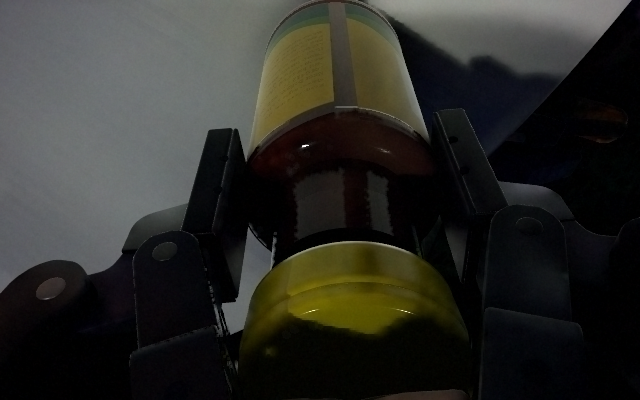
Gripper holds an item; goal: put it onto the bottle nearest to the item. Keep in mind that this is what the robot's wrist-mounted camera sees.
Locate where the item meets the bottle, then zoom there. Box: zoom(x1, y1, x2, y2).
zoom(200, 60, 540, 400)
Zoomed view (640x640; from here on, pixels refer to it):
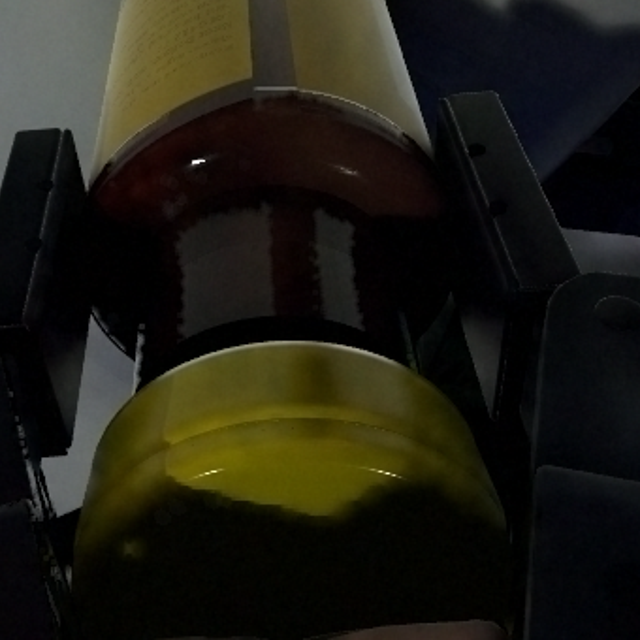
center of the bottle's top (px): (277, 419)
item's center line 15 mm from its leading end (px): (294, 622)
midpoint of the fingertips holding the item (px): (257, 163)
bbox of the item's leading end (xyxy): [91, 340, 479, 612]
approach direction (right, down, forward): [-0.01, -0.66, 0.75]
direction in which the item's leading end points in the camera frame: [0.00, -0.55, 0.83]
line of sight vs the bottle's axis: 51 degrees

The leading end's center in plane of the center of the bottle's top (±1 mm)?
no
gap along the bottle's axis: 10.0 mm
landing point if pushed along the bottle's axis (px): (279, 415)
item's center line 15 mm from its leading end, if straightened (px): (293, 634)

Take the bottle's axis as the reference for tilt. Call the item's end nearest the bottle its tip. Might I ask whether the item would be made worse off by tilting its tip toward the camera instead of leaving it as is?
No

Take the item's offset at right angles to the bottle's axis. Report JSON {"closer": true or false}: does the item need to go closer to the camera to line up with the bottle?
{"closer": false}

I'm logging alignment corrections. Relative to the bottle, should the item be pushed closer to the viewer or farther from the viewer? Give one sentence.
It should be pushed farther from the viewer.
